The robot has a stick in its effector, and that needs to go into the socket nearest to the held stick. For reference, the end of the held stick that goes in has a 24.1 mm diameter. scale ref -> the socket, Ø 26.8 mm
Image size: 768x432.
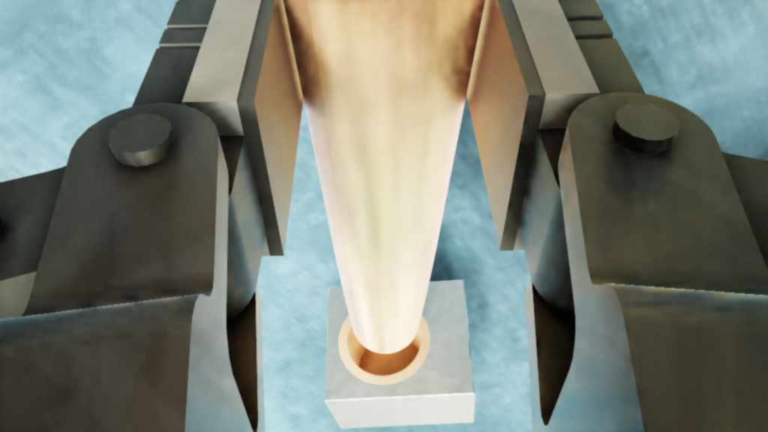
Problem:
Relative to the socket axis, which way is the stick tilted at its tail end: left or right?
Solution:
Right
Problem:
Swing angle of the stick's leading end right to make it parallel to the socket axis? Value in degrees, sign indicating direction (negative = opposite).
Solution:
4
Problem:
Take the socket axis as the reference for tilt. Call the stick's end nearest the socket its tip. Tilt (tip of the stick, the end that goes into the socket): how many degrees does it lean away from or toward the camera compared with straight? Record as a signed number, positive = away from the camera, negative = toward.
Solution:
10°
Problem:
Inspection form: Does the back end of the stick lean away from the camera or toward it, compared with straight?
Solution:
The back end leans 10° toward the camera.
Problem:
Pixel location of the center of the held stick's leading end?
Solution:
(385,320)
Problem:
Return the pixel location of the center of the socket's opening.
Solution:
(383,339)
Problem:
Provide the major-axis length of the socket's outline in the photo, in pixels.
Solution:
74 px
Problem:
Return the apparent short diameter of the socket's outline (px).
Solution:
69 px
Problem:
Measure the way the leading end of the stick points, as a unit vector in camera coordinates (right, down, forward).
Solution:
[0.00, 0.41, 0.91]
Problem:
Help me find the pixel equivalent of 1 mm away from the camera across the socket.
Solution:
2.6
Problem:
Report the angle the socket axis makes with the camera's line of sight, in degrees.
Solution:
23°
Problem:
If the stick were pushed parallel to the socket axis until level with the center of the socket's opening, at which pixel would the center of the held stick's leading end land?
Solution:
(389,338)
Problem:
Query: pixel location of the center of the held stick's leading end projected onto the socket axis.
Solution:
(379,322)
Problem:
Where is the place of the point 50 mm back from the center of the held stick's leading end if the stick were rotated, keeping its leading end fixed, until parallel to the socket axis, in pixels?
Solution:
(366,247)
